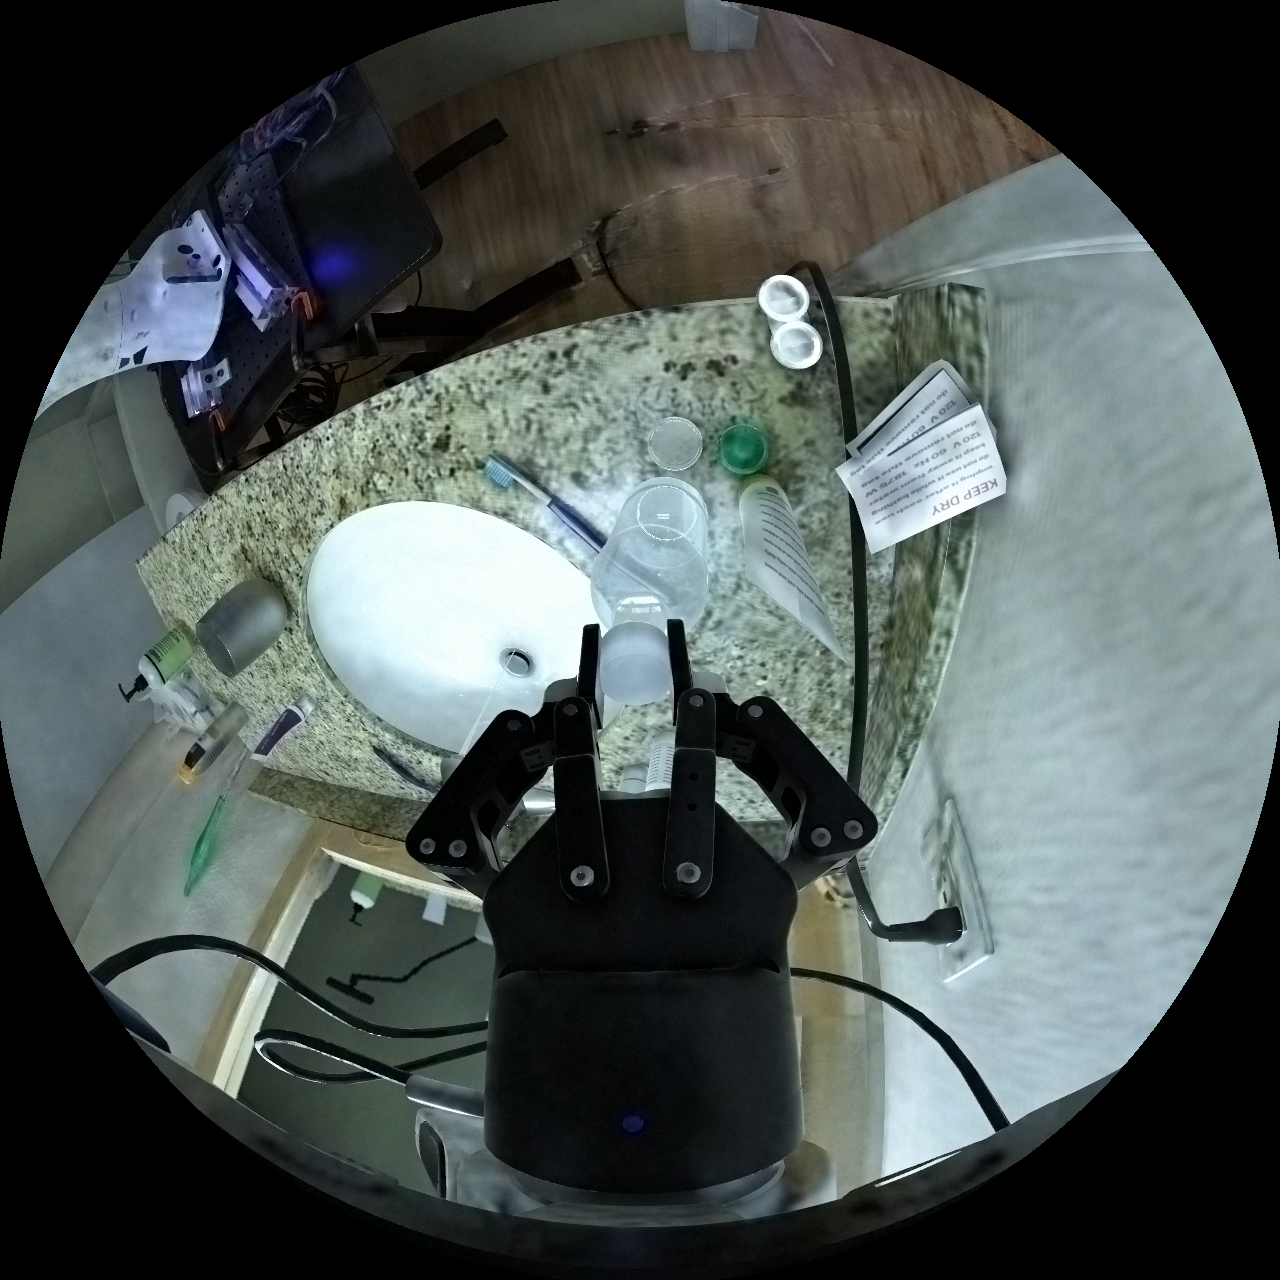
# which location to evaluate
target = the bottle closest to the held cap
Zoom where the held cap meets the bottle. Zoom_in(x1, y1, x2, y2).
zoom_in(580, 590, 680, 690)
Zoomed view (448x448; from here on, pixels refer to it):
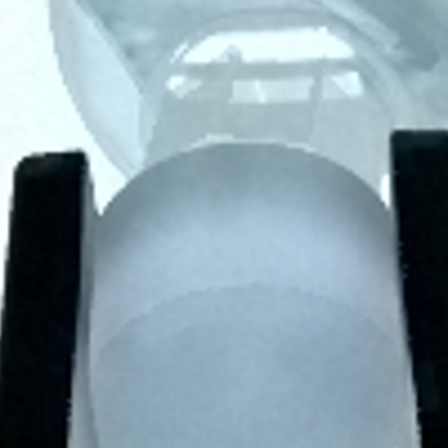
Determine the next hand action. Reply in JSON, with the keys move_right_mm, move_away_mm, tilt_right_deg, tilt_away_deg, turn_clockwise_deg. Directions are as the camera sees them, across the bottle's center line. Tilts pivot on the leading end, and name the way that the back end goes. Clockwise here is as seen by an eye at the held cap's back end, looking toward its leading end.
{"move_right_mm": 0.0, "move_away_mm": 0.0, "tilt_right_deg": -10, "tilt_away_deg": -2, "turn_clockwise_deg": 0}
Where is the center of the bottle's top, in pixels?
(252, 239)
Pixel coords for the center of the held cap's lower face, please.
(245, 266)
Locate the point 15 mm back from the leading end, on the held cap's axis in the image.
(248, 382)
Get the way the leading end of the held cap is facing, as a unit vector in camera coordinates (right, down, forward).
[-0.03, -0.64, 0.77]
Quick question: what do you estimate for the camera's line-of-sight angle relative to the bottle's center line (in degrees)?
37 deg
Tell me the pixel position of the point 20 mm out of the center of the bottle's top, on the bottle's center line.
(218, 378)
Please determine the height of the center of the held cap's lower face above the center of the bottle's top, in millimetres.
4.3 mm
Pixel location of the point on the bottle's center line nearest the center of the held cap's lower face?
(245, 267)
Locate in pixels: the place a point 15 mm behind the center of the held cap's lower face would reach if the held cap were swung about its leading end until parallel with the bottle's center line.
(219, 372)
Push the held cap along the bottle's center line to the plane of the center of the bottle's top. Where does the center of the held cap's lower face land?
(252, 239)
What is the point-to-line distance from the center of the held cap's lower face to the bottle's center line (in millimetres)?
0.1 mm
